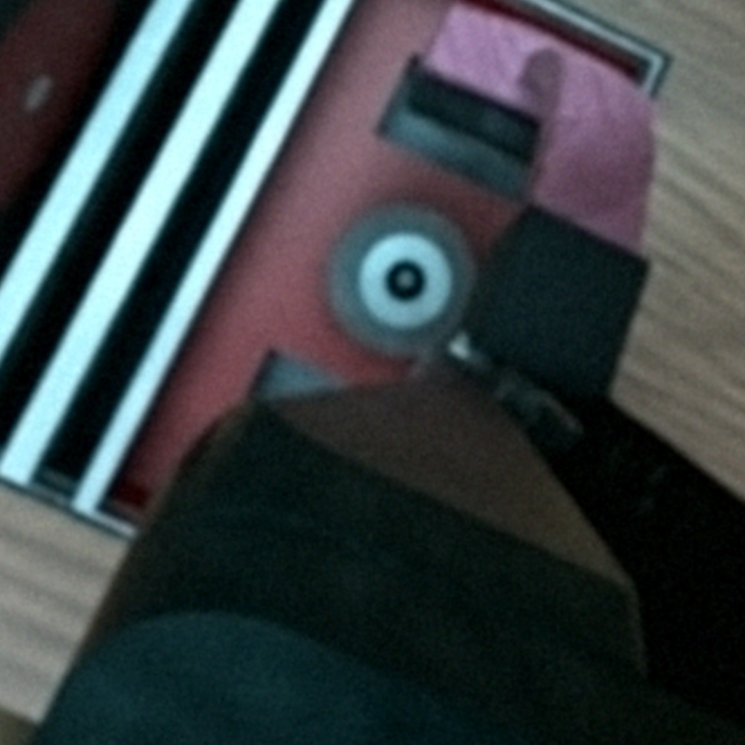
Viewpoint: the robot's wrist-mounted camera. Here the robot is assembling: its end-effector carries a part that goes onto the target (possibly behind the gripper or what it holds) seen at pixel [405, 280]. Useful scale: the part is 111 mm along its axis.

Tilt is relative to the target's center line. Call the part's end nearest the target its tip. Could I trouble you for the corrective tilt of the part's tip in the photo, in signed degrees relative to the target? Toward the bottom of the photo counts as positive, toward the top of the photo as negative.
+5.3°

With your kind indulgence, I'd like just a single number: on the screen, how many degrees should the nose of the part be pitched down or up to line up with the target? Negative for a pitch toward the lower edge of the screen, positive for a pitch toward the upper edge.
-5.3°

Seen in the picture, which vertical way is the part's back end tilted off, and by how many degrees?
Down, 5.3°
